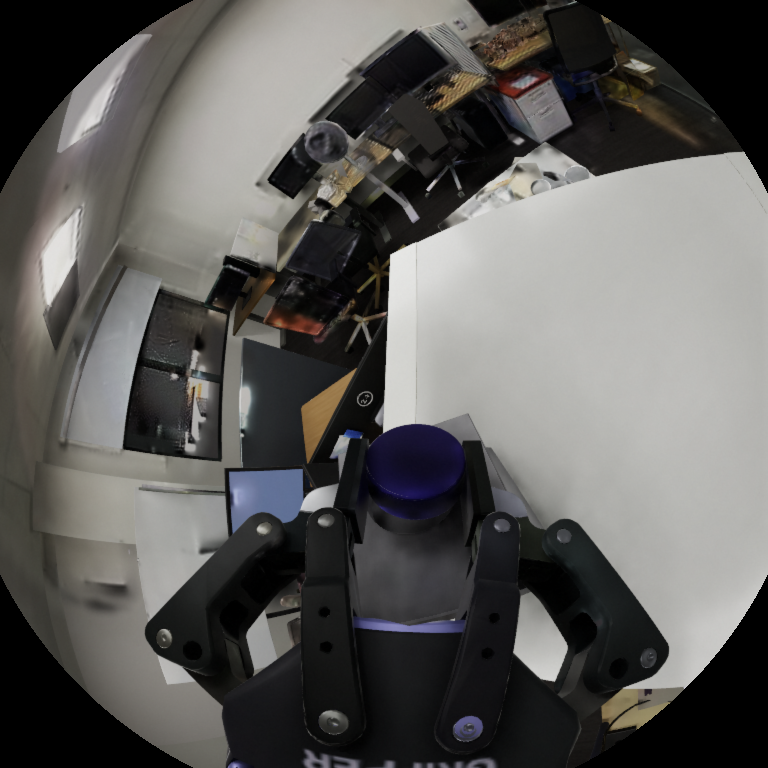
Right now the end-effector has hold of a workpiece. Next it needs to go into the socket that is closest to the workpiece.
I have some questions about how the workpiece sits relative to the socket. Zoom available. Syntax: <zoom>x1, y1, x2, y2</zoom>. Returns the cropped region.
<zoom>310, 400, 510, 600</zoom>
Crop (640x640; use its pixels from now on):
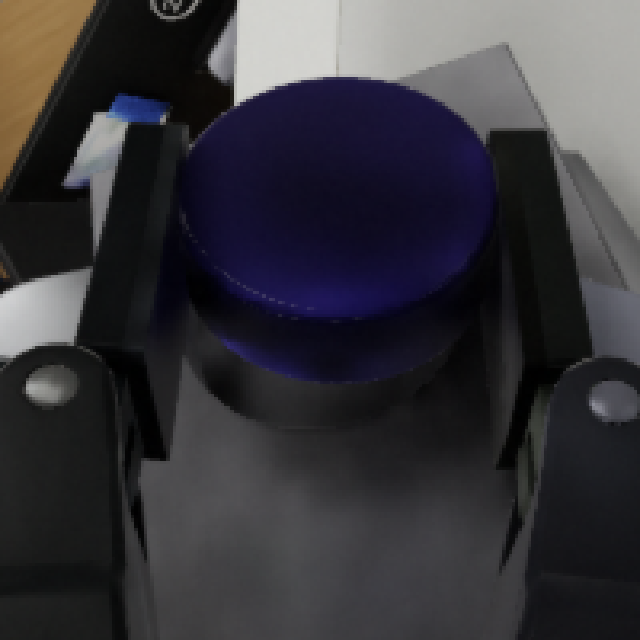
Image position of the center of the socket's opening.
(320,292)
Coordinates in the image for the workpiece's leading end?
(337,255)
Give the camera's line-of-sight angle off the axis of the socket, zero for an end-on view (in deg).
31°
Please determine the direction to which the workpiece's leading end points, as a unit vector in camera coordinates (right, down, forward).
[0.06, 0.81, 0.59]
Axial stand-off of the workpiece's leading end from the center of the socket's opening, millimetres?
8.9 mm
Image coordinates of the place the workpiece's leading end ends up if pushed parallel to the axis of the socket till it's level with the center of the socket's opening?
(349,286)
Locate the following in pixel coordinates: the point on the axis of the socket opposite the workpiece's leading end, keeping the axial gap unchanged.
(306,262)
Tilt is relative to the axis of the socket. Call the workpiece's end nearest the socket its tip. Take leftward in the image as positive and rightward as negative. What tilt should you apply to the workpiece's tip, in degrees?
-13°
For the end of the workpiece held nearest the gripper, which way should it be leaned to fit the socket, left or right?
left
